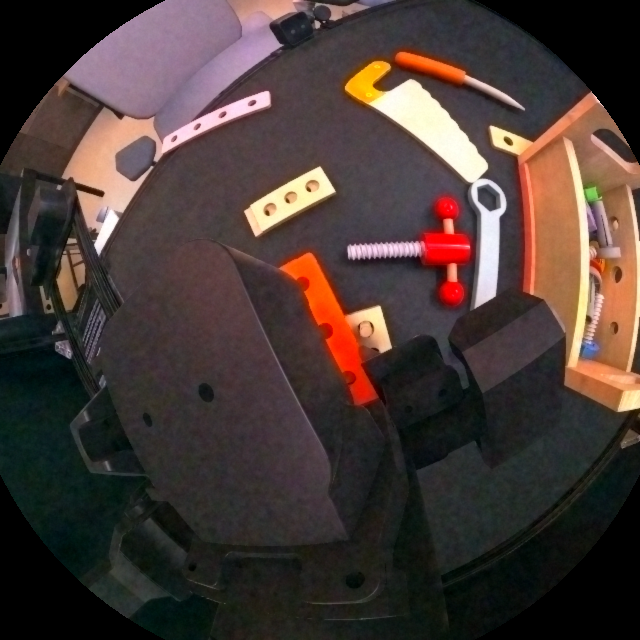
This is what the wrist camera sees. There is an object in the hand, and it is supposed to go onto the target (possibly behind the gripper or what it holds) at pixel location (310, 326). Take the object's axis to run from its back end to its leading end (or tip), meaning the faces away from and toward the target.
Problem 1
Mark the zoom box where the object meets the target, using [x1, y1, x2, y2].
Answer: [210, 210, 450, 450]
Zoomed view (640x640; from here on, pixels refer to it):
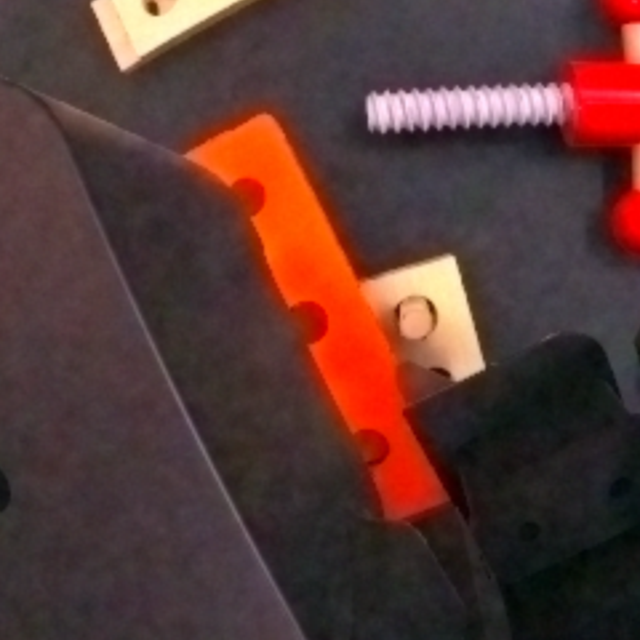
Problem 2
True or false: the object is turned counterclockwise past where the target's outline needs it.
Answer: True
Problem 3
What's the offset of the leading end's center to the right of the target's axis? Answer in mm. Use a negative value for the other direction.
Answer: 17.7
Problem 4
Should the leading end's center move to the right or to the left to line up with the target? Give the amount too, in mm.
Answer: Left, 17.7 mm
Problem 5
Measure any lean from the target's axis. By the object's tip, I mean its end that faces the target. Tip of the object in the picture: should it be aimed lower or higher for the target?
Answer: higher
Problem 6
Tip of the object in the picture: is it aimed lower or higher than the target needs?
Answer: lower
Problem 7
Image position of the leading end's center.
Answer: [314, 324]
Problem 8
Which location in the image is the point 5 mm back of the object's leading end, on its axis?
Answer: [309, 325]
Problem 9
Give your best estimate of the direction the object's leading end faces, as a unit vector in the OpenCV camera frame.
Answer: [0.25, 0.01, 0.97]
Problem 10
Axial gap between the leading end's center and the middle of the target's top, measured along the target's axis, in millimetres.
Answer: Unclear from nearly end-on: roughly 15 to 36 mm. A side view would settle it.
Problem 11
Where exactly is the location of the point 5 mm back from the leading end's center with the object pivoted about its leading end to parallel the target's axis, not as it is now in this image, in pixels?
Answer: [311, 327]
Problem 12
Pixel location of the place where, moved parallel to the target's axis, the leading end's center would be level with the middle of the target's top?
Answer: [325, 312]
